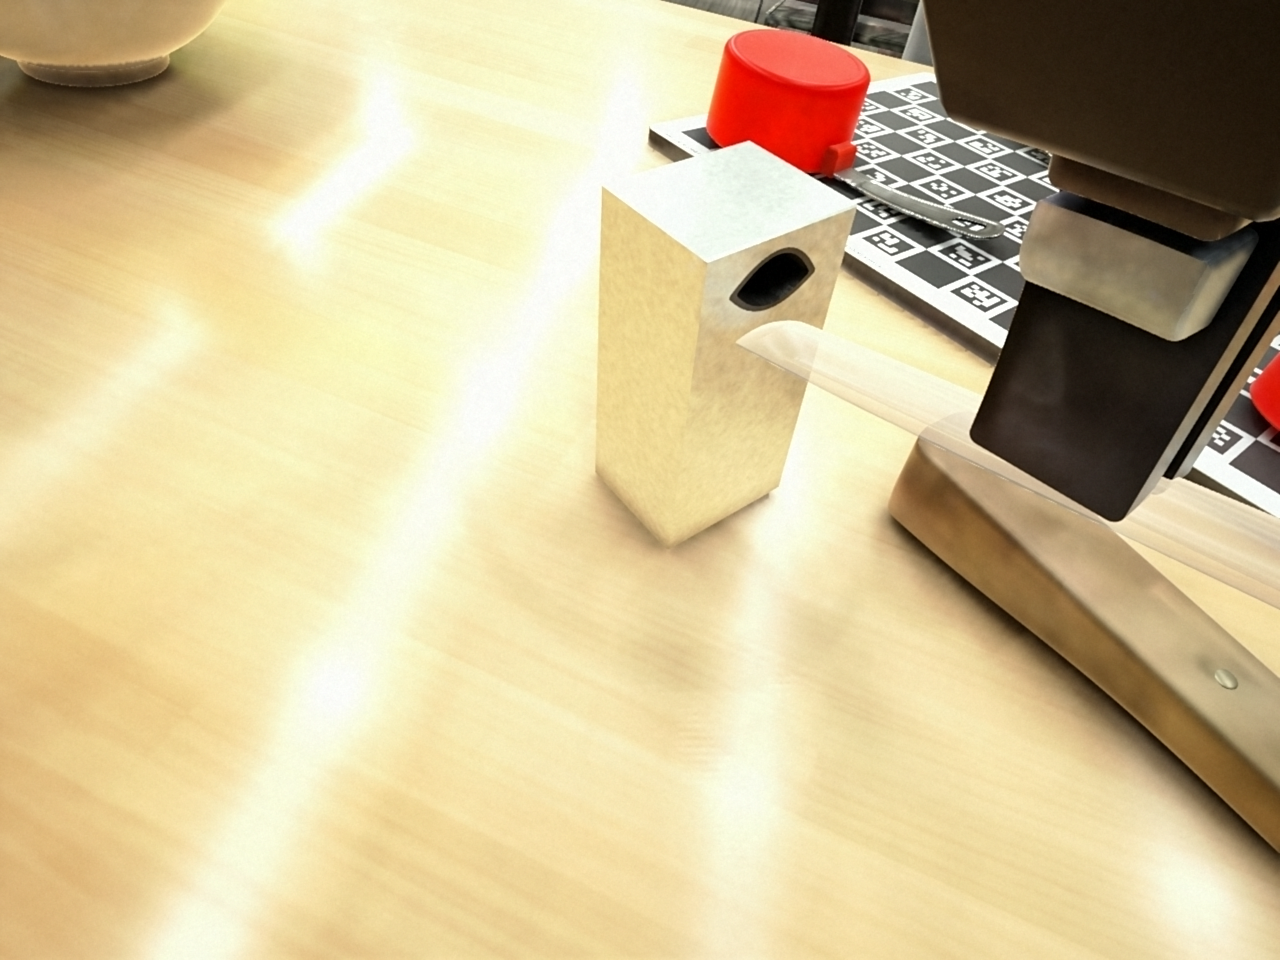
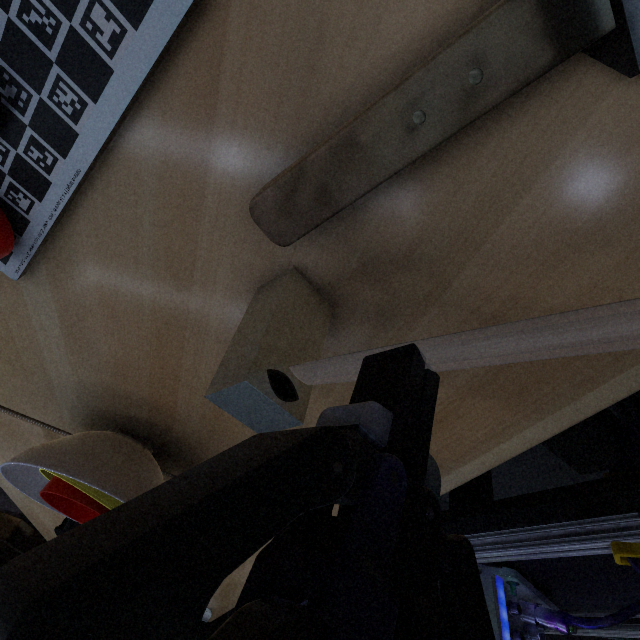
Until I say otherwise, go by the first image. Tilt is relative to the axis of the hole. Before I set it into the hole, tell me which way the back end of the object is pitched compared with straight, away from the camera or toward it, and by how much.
Toward the camera by 6.8°

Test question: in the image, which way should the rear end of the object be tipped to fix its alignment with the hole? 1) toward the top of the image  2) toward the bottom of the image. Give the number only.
2

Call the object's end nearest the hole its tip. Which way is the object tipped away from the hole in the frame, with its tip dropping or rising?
dropping

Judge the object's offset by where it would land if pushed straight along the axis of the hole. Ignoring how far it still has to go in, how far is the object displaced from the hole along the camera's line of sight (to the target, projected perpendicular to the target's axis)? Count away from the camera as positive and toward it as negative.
+2 mm

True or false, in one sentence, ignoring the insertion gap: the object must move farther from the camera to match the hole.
False, it must not move farther from the camera.

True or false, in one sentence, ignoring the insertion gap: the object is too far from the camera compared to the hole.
True, it is too far from the camera.

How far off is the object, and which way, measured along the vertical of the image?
9 mm toward the bottom
